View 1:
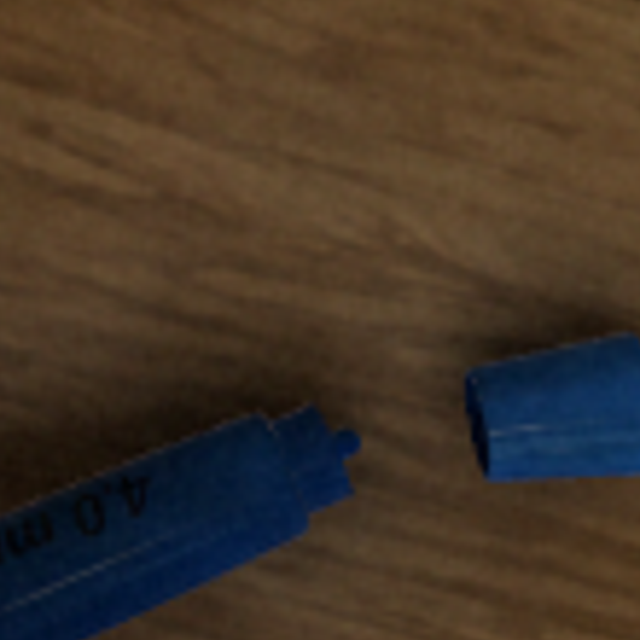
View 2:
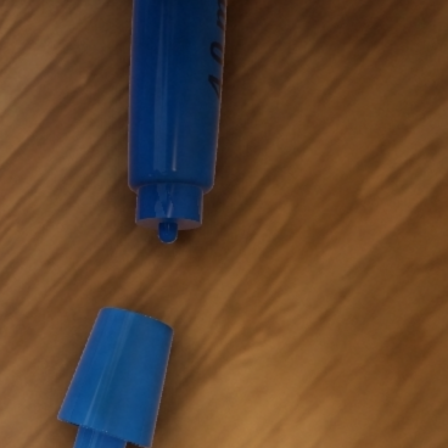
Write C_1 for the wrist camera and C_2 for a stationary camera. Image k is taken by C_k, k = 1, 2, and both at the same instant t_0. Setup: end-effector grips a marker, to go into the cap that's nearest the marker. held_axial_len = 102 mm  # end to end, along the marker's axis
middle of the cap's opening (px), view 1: (476, 424)
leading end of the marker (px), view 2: (167, 243)
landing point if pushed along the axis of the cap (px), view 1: (478, 419)
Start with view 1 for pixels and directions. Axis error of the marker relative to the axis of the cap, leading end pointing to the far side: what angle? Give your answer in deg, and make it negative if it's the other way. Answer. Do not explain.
1
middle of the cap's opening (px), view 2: (136, 319)
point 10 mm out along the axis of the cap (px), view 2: (151, 270)
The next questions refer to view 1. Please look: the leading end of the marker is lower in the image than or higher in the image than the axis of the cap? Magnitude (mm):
higher, 0.5 mm
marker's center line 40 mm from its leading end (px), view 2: (177, 40)
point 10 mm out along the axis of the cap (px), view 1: (400, 434)
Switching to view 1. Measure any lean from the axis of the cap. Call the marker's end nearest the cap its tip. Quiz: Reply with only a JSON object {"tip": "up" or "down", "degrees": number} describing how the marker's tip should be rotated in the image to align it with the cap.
{"tip": "down", "degrees": 15}
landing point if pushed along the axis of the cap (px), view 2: (144, 320)
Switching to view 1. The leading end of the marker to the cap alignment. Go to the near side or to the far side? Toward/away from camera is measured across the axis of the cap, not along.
far side
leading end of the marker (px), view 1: (359, 436)
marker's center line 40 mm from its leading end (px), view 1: (73, 562)
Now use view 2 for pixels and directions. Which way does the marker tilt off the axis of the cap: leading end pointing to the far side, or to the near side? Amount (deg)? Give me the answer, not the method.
far side, 7°
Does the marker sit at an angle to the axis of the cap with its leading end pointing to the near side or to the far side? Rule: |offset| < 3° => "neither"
far side
